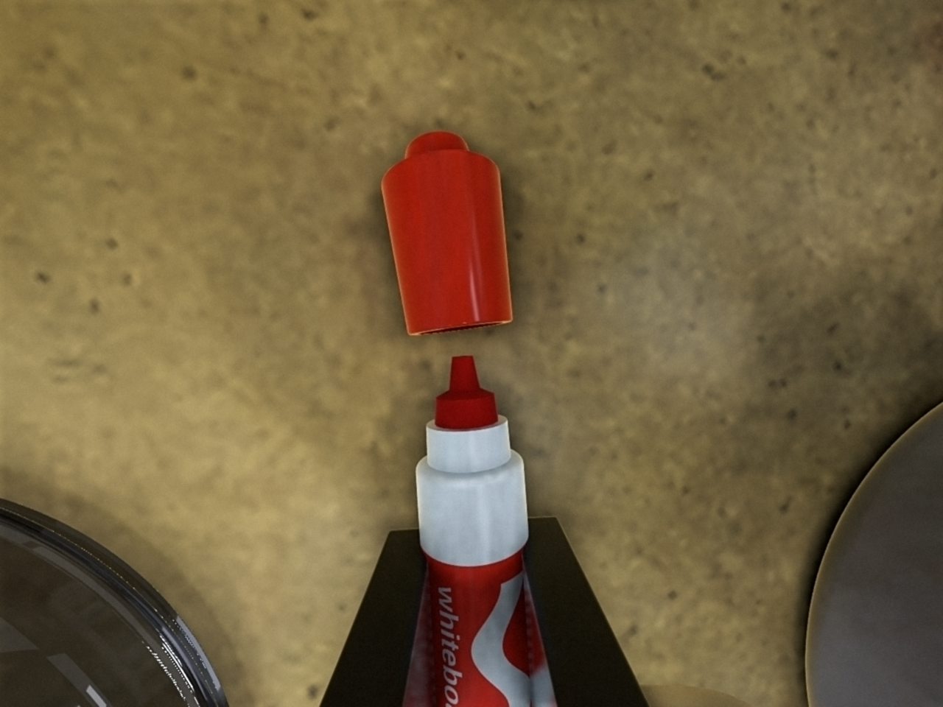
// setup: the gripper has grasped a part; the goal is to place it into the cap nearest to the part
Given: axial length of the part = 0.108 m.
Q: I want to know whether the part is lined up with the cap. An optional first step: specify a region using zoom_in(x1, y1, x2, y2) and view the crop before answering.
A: zoom_in(240, 260, 590, 610)
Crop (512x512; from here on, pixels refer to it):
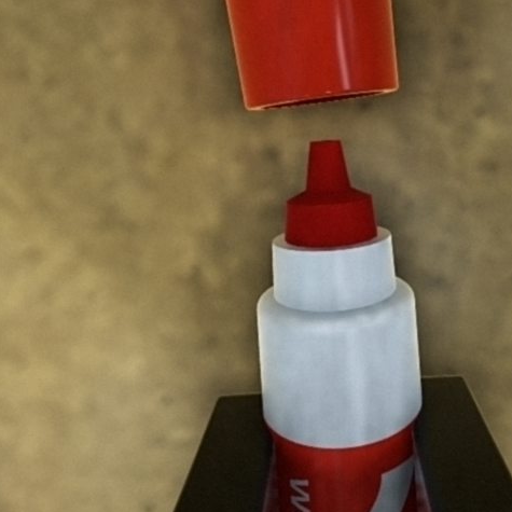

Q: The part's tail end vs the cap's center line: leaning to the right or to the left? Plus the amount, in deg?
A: Left, 4 degrees

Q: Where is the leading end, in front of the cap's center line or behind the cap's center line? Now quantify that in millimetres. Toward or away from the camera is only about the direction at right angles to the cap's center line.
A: Can't tell exactly from this view: somewhere between 4.0 mm in front and 9.0 mm behind. A closer look or another angle would help.

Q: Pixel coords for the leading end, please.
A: (325, 140)

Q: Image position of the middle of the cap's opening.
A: (322, 100)

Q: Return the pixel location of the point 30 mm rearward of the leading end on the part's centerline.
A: (344, 424)

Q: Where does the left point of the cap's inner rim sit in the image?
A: (260, 108)

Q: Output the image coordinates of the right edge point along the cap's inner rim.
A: (384, 91)

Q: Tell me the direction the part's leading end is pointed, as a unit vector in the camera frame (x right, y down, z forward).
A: [-0.07, -1.00, -0.02]

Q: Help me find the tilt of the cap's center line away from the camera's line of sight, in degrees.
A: 88 degrees

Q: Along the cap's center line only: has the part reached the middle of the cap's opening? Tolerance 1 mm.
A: No

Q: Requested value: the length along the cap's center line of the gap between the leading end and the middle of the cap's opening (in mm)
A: 4.3 mm

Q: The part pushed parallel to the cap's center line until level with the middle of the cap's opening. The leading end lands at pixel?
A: (319, 99)
